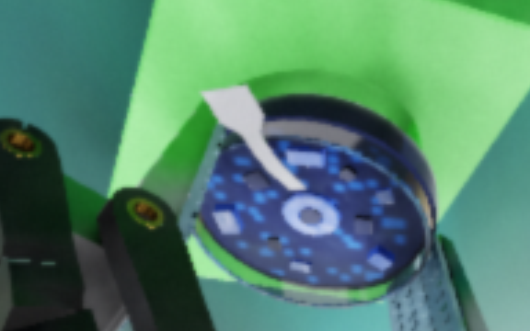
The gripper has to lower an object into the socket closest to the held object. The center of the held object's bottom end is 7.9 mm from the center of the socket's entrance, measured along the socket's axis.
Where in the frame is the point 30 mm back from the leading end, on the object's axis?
(297, 262)
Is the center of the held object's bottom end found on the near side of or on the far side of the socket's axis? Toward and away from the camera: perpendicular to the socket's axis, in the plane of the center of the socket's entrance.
near side
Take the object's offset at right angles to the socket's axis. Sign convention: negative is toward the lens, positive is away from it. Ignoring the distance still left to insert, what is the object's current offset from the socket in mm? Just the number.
-1.9
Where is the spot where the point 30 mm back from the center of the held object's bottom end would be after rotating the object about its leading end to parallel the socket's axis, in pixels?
(323, 268)
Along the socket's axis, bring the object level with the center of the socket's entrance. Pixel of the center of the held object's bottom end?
(323, 153)
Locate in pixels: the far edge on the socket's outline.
(306, 229)
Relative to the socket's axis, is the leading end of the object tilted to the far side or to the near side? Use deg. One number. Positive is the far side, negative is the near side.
3
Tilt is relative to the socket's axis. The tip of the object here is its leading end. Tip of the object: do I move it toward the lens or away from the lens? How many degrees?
Toward the lens, 3°
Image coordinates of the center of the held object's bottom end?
(323, 174)
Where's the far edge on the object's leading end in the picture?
(320, 243)
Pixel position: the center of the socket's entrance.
(306, 157)
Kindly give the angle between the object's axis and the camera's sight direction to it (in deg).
47°
